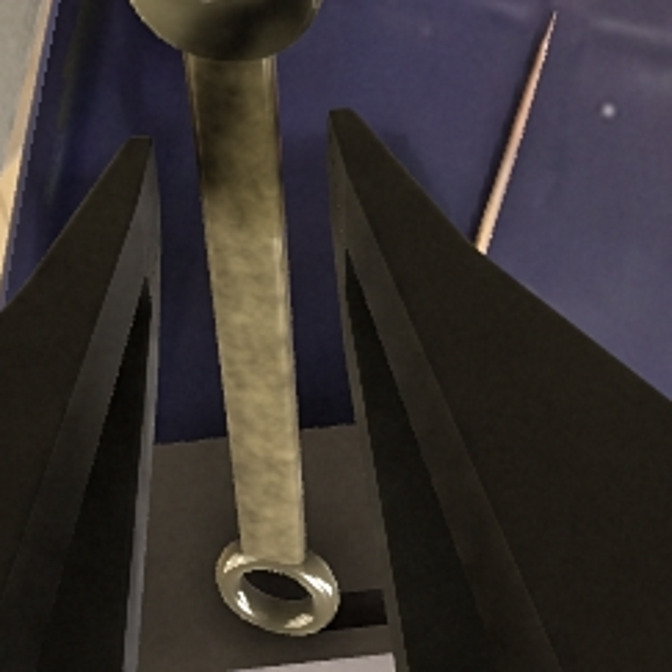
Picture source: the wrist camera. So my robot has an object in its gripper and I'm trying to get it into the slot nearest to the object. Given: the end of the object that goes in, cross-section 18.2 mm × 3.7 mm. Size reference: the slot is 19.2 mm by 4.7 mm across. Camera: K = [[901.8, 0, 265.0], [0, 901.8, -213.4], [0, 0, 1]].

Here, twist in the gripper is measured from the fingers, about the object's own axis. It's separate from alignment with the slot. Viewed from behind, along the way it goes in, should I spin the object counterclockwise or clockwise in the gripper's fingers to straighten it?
counterclockwise

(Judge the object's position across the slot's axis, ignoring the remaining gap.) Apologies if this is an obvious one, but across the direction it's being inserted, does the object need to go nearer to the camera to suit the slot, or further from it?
further

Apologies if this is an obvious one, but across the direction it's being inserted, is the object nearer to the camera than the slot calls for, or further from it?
nearer

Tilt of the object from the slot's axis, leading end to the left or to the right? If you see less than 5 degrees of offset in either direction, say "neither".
neither

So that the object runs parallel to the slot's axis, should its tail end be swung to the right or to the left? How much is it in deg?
0.9 degrees left

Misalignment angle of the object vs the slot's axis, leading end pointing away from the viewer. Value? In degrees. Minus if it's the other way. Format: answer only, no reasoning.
+0.6

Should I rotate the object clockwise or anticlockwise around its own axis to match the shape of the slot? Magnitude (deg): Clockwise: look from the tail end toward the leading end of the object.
14.5 degrees anticlockwise
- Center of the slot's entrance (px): x=338, y=611
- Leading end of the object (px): x=280, y=623
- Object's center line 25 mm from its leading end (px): x=270, y=513
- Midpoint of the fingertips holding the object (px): x=241, y=165
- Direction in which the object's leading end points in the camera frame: [0.06, 0.94, 0.34]
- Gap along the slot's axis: 2 mm
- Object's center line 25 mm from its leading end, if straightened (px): x=267, y=511
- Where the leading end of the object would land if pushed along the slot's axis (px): x=281, y=633
